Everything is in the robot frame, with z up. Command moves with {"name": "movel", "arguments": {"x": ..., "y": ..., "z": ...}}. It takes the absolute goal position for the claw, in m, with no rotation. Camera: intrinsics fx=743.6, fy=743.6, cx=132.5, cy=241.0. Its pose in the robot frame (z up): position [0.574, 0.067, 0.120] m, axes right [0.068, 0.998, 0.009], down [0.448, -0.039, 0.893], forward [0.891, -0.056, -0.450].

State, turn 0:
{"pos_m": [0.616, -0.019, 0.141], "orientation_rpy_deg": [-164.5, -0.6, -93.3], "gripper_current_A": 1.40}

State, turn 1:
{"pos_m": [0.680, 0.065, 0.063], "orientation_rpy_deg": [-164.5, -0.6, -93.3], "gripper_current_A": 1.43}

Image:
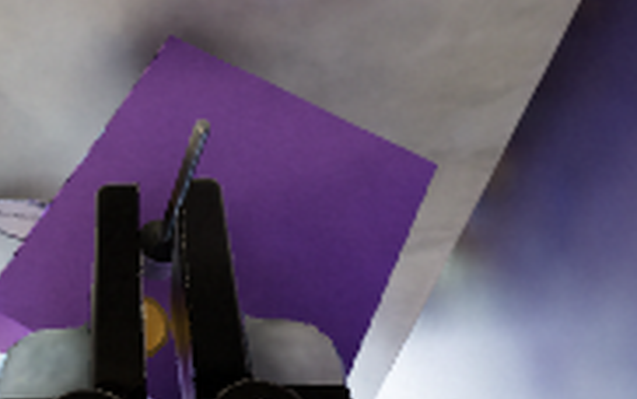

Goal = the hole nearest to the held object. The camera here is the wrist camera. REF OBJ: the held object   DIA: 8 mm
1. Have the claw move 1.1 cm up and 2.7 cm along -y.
{"name": "movel", "arguments": {"x": 0.680, "y": 0.038, "z": 0.074}}
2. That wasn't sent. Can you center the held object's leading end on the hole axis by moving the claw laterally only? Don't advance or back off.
{"name": "movel", "arguments": {"x": 0.680, "y": 0.064, "z": 0.068}}
